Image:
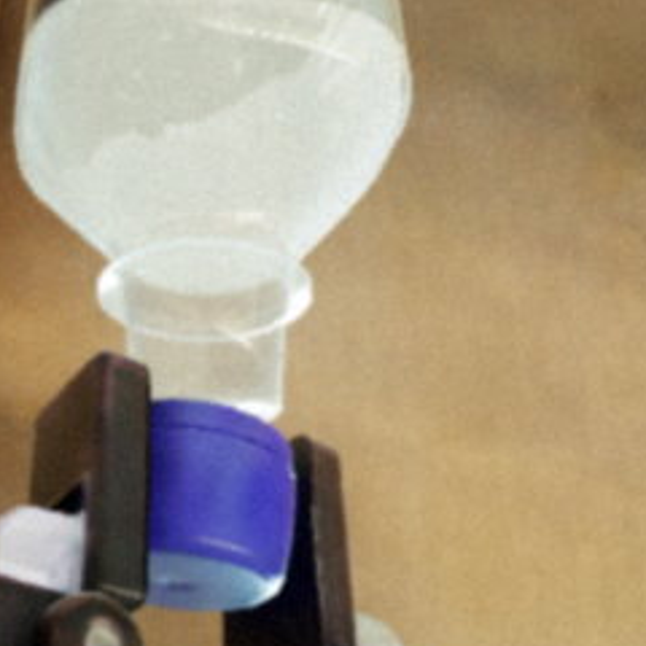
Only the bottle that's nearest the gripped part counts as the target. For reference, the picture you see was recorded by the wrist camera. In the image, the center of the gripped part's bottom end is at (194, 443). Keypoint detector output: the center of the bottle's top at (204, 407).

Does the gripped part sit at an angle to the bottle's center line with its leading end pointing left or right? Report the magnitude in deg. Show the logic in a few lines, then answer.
Leading end at (194, 443)
20 mm back along its center line: (177, 571)
If it were straight, that would be at (192, 577)
The difference has a component of 14.8 px left
At about 7.26 px/mm, that's 14.8 / 7.26 = 2.0 mm
Its back end leans asin(2.0 / 20) = 6° that way, so its leading end points right
Answer: Right, 6°
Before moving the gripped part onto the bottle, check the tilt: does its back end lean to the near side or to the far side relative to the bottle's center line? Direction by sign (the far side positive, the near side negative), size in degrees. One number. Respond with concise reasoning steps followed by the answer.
If it were straight, the gripped part would be seen about 72° from end-on
It's seen about 64° from end-on
Its back end leans 72 - 64 = 8° to the near side, so its leading end points to the far side
Answer: -8
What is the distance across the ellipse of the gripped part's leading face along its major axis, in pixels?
196 px
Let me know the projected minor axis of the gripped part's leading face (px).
86 px
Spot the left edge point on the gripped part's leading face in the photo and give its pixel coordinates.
(97, 432)
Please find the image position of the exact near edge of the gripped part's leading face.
(196, 396)
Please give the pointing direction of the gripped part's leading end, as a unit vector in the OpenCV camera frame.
[0.14, -0.75, 0.65]
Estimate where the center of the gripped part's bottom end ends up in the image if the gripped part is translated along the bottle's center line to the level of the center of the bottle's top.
(195, 410)
